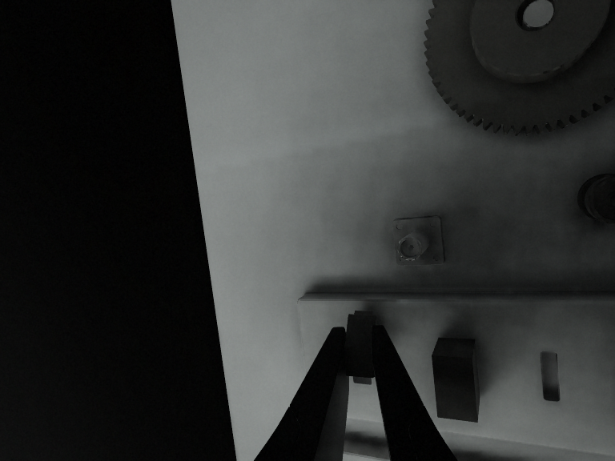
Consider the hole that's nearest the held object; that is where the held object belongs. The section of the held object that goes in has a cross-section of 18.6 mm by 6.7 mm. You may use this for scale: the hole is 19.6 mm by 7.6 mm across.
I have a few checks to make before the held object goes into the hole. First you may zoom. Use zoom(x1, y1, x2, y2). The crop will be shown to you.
zoom(290, 220, 460, 390)
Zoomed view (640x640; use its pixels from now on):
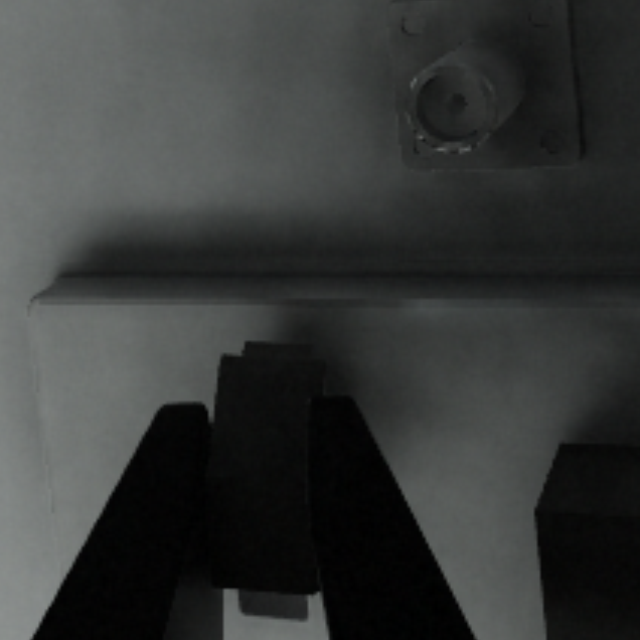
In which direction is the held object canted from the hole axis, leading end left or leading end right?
Left
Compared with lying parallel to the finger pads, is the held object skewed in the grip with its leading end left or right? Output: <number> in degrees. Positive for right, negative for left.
0.1
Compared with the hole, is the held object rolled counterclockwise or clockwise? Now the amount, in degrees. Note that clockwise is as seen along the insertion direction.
6.5 degrees clockwise
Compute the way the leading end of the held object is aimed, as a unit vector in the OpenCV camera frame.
[0.19, -0.09, 0.98]
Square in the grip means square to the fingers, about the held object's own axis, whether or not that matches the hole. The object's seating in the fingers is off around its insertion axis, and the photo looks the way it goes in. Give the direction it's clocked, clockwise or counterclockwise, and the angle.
clockwise, 6.4°
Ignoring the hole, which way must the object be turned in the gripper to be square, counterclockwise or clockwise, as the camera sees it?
It must be turned counterclockwise in the gripper.
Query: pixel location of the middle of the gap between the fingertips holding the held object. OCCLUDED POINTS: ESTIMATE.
(252, 434)
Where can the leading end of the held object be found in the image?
(277, 432)
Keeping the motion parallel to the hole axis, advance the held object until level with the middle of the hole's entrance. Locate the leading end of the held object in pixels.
(286, 422)
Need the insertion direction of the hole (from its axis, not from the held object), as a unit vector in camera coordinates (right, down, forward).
[0.43, -0.13, 0.89]
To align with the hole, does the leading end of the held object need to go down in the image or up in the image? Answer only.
Down
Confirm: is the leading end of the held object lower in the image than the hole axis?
No
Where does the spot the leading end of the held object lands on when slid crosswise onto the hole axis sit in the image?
(255, 540)
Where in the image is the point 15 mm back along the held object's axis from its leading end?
(268, 488)
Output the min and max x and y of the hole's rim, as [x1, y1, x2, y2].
[219, 436, 309, 621]
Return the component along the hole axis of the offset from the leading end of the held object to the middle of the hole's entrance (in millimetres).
3.0
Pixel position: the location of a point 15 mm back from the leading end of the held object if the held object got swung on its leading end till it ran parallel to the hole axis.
(228, 491)
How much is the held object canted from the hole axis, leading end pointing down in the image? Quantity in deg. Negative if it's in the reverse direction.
3.0
